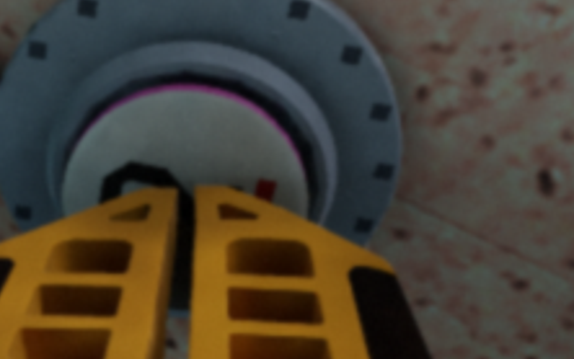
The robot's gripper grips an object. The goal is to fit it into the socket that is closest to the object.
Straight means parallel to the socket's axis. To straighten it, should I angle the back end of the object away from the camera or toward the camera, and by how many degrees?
Away from the camera, 7 degrees
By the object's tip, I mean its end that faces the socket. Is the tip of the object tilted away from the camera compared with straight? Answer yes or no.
yes
